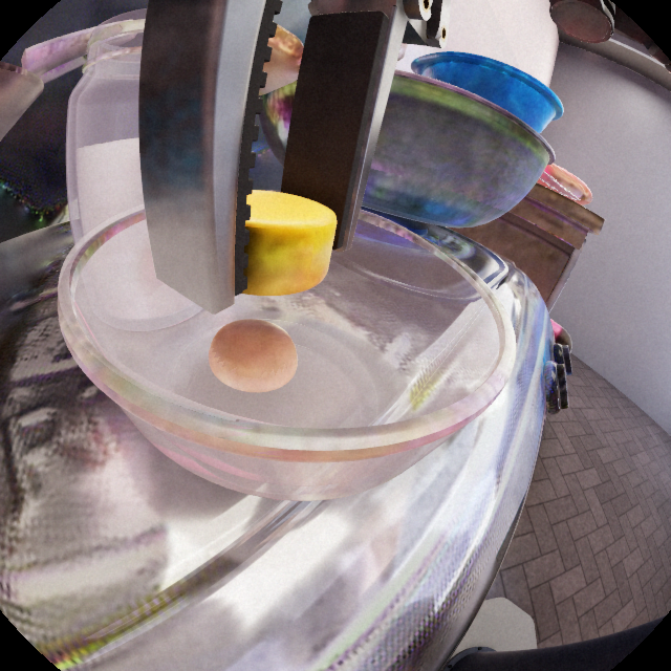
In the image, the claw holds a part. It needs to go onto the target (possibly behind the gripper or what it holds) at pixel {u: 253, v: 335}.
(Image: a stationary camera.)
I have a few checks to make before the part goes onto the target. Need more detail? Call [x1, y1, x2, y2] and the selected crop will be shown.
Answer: [110, 170, 370, 430]
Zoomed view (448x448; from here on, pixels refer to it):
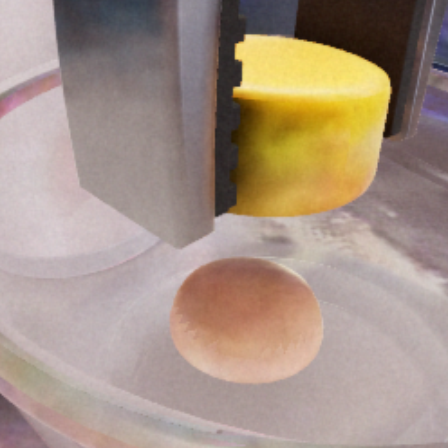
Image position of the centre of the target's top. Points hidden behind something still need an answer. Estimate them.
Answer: [247, 285]
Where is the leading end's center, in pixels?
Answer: [261, 159]
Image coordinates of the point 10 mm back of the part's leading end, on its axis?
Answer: [269, 90]
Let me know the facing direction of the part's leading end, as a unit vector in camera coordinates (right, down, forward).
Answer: [-0.22, 0.78, 0.59]
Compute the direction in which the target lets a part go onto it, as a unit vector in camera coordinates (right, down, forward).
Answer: [-0.21, 0.78, 0.59]
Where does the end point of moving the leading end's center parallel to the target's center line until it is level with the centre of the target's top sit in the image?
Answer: [251, 271]
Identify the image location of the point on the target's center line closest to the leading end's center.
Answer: [255, 170]
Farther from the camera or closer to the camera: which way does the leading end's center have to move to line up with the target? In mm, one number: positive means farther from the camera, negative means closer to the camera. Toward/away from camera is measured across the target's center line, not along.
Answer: -3.6
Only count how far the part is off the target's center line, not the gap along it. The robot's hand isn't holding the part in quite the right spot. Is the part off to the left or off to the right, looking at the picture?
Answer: It's off to the right.
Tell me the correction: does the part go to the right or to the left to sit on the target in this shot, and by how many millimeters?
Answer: To the left, 0.6 millimeters
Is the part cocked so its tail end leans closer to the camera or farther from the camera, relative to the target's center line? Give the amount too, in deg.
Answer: 0°
